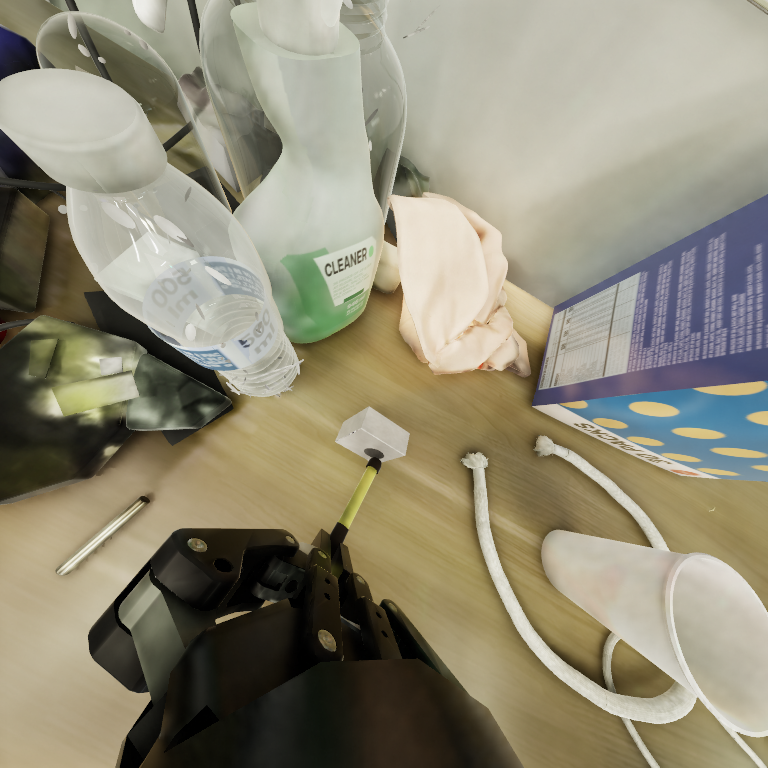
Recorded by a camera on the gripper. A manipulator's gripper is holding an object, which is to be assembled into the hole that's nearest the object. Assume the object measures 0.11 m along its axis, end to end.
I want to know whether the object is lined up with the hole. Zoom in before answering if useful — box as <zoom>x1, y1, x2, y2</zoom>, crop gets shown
<zoom>330, 430, 430, 530</zoom>
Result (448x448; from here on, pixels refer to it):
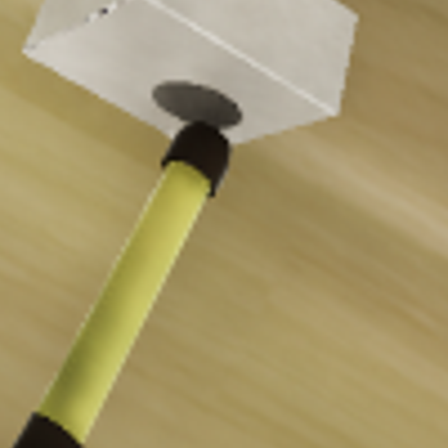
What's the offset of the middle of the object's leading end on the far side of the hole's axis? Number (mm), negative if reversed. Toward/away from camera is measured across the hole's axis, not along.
4.8
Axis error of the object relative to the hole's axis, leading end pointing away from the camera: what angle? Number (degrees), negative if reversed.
4
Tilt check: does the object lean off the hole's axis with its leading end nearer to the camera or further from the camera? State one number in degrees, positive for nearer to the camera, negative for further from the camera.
-4
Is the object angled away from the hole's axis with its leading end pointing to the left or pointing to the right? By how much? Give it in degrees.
Right, 15°
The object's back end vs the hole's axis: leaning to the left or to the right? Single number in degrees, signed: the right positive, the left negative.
-15
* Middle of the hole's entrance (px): [197, 105]
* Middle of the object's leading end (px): [209, 138]
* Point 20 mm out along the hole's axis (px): [165, 209]
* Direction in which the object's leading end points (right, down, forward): [0.48, -0.58, 0.66]
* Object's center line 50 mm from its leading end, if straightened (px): [124, 434]
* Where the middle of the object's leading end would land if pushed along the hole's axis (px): [214, 121]
